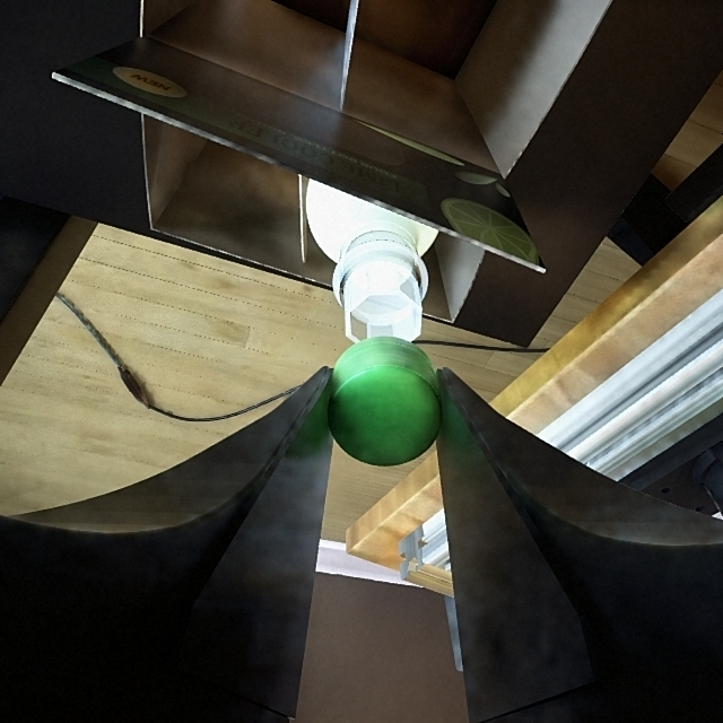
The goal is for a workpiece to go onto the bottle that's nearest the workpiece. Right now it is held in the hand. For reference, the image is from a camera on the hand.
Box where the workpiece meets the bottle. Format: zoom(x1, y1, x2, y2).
zoom(300, 250, 580, 530)
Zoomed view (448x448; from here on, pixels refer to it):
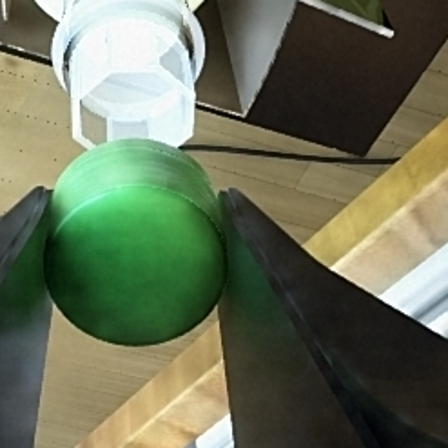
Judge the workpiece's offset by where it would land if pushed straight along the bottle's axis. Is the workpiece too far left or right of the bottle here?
left
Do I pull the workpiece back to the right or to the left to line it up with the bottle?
right
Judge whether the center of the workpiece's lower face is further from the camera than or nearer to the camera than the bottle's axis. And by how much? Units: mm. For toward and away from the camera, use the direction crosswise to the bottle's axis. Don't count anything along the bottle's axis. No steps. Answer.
7.9 mm further
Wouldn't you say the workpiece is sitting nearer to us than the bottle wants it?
No
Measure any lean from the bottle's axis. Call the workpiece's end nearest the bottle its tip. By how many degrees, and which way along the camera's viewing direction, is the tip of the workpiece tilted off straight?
17.1° away from the camera
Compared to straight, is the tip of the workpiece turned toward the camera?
No
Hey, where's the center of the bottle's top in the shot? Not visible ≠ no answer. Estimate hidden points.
(132, 116)
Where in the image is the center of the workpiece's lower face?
(134, 217)
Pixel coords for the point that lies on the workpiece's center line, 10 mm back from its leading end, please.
(135, 248)
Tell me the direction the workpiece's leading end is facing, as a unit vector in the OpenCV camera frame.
[0.02, -0.39, 0.92]
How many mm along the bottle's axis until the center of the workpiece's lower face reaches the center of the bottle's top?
14.9 mm
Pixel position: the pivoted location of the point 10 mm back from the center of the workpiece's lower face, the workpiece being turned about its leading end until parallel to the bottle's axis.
(137, 265)
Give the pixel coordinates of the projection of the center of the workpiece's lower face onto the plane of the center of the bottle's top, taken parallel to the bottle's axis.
(130, 155)
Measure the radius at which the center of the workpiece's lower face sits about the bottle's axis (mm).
7.9
